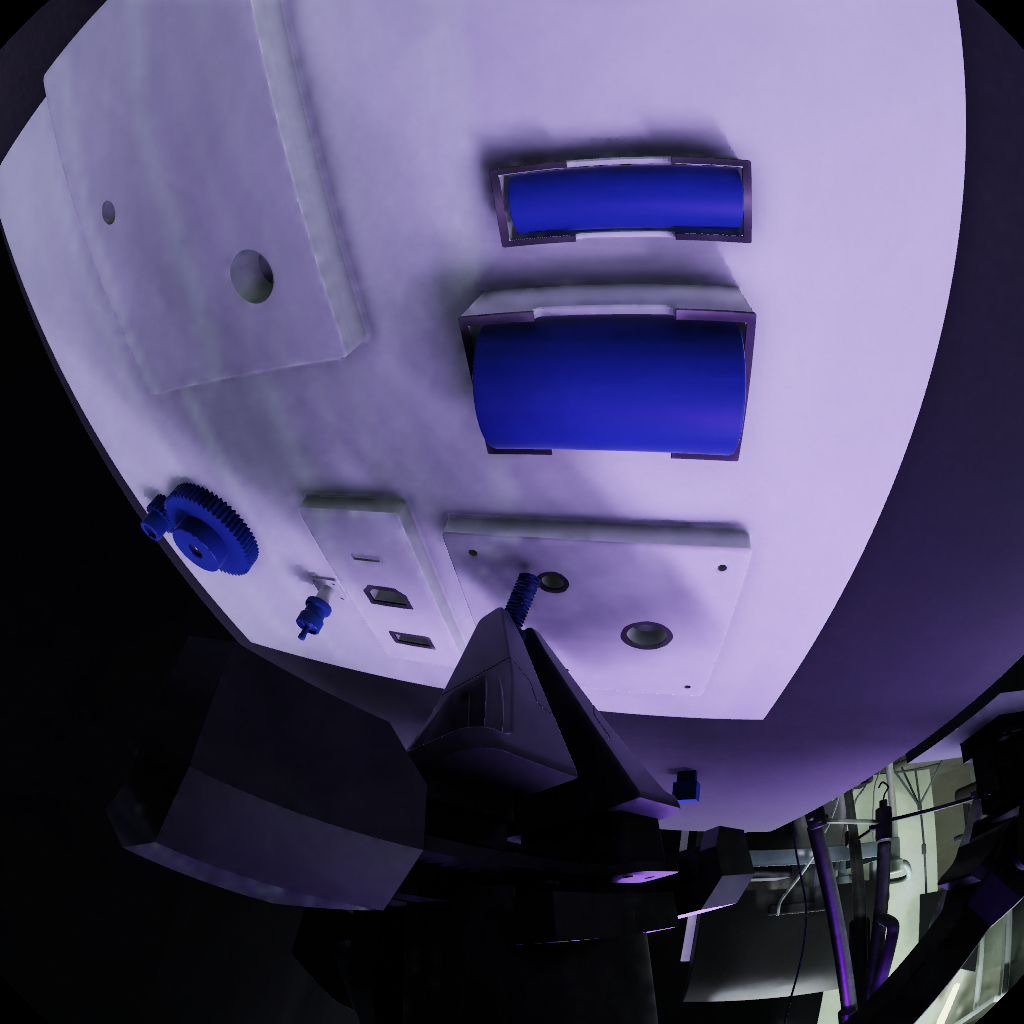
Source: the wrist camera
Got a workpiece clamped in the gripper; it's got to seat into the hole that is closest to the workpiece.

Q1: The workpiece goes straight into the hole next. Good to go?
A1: No. Tilt the workpiece's rear end 7 deg right and 16 deg towards the camera, pivoting on its leading end. Move the workpiece 8.5 mm right and 5.8 mm away from the camera. Then slide it straight in.
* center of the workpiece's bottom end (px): [530, 577]
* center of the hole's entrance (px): [552, 582]
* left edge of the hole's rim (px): [541, 580]
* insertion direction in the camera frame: [0.23, -0.68, 0.70]
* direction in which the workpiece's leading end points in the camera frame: [0.37, -0.81, 0.45]
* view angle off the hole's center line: 52 deg
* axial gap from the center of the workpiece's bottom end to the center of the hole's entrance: 4.6 mm
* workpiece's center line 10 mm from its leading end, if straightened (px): [524, 599]
